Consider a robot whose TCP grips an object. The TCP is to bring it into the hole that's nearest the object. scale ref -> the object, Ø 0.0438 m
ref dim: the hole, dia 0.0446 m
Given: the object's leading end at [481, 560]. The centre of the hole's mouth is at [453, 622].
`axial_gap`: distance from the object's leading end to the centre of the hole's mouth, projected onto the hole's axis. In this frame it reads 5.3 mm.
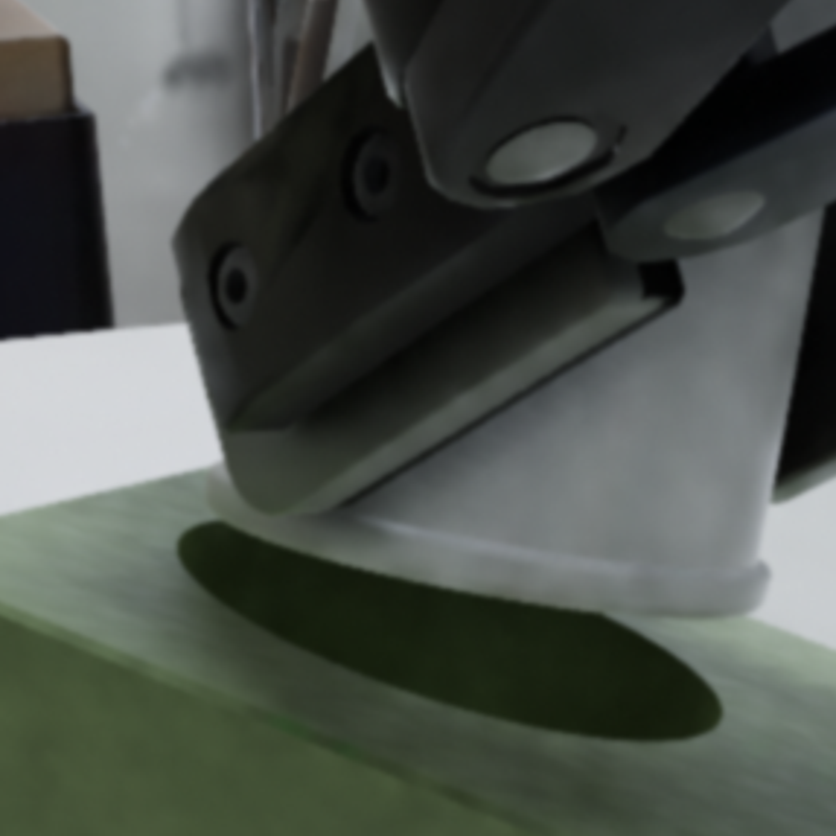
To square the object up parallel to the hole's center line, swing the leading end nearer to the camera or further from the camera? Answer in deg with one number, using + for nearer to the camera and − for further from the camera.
-5
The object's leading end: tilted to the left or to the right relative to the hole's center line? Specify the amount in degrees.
6° right
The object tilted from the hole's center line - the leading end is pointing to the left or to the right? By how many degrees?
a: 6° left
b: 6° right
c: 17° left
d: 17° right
b
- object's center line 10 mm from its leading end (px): [508, 430]
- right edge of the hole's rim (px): [722, 709]
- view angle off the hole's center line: 76°
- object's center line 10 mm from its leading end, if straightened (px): [521, 435]
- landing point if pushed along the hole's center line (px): [460, 624]
